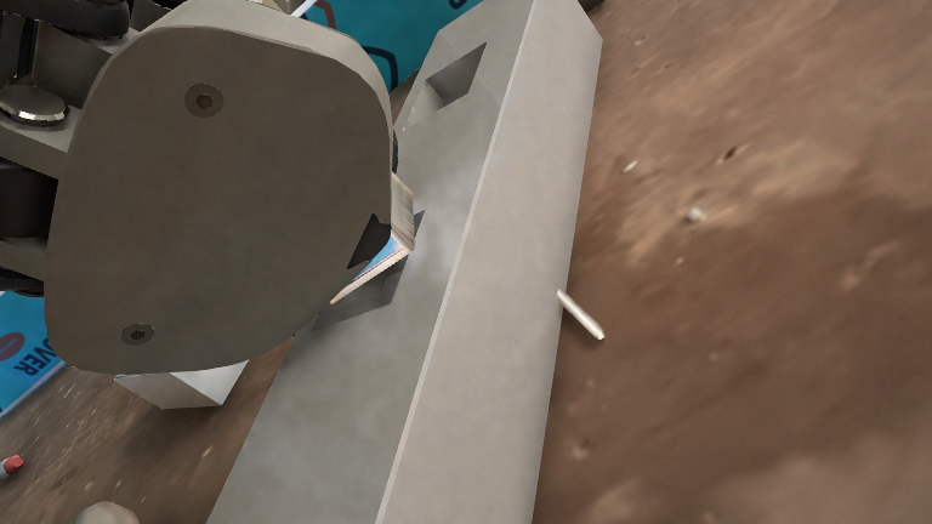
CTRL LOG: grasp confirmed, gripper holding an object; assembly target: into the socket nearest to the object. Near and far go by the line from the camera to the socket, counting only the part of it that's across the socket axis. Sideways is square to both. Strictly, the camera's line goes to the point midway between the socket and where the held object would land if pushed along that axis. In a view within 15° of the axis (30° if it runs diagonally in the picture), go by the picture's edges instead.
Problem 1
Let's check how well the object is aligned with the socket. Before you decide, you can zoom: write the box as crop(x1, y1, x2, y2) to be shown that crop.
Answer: crop(250, 120, 490, 360)
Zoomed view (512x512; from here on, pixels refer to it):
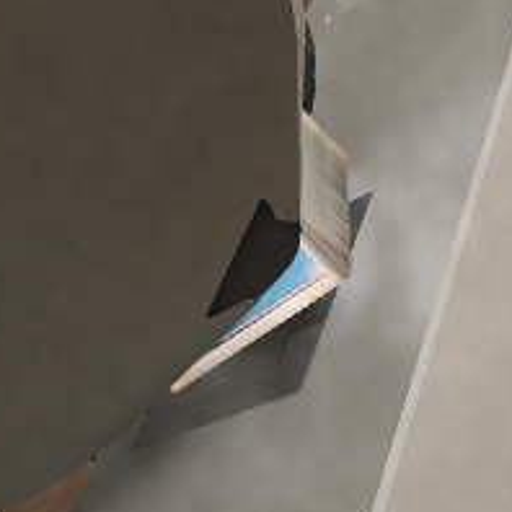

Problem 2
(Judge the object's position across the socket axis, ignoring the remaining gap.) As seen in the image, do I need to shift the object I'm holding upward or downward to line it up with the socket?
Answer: downward

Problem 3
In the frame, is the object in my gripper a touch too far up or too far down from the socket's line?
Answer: up

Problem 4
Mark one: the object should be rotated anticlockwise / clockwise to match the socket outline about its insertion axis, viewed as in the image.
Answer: clockwise

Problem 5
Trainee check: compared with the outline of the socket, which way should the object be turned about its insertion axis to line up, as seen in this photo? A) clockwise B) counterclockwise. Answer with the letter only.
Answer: A

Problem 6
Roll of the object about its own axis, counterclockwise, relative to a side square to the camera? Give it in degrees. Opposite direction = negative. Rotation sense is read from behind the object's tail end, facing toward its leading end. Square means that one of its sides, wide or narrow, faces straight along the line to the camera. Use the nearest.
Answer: -23.8

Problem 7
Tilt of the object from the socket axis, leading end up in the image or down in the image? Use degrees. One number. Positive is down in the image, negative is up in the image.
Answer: 2.6

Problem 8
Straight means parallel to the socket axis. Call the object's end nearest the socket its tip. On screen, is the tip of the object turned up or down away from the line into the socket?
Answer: down
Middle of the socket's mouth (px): [252, 320]
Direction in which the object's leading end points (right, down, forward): [0.58, 0.64, 0.50]
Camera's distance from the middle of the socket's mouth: 12.8 cm
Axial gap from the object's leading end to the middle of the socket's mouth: 2 mm
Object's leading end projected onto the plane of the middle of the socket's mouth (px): [279, 283]
